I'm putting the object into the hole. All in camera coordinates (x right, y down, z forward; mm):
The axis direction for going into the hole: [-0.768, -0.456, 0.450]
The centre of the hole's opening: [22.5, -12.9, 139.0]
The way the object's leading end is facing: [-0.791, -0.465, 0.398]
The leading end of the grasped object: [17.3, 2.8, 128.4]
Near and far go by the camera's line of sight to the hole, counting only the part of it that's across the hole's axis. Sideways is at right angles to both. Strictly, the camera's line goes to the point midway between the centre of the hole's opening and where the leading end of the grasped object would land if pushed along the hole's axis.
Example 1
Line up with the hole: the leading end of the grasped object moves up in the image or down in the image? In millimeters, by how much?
up, 15.1 mm
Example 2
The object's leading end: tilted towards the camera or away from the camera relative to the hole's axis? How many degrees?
towards, 3.3°
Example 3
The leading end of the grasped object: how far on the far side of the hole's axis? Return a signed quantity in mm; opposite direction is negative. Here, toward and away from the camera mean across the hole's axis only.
-9.7
